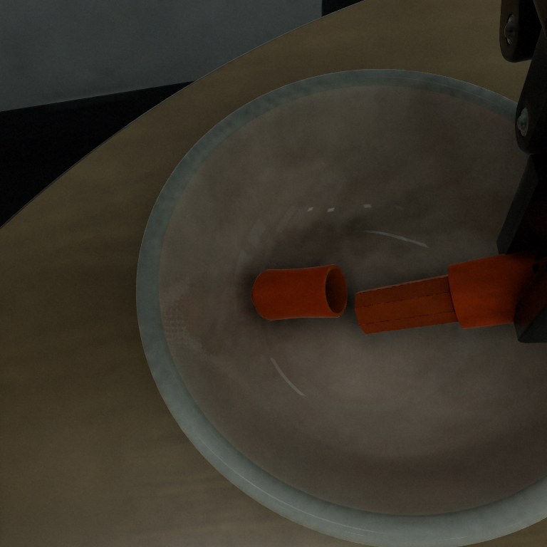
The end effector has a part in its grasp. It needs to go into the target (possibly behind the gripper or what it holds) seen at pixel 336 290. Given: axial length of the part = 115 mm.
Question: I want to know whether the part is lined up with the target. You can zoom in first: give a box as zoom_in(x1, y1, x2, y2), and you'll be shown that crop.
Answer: zoom_in(260, 210, 490, 440)
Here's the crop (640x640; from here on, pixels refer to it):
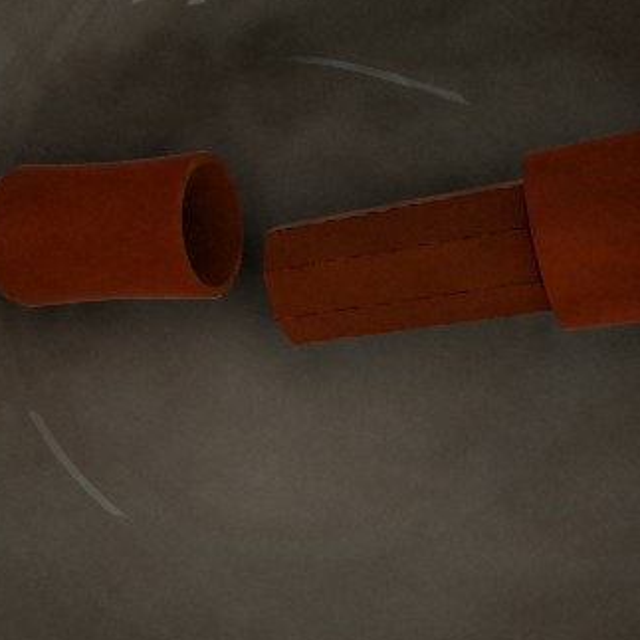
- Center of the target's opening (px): (212, 224)
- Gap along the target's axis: 10.5 mm
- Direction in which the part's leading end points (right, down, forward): [-0.83, 0.20, 0.51]
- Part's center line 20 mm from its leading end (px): (473, 253)
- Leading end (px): (287, 283)

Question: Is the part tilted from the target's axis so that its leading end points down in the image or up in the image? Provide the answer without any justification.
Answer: Down

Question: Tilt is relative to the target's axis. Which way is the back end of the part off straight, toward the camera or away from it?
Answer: Away from the camera, by 4°.

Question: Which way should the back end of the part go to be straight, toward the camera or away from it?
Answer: Toward the camera, by 4°.
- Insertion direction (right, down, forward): [-0.81, 0.08, 0.58]
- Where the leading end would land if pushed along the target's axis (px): (201, 285)

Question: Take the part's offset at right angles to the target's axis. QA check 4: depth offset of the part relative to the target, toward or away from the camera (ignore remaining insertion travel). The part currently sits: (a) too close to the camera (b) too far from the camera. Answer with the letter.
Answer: a
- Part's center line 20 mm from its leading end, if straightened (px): (474, 279)
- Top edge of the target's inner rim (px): (208, 161)
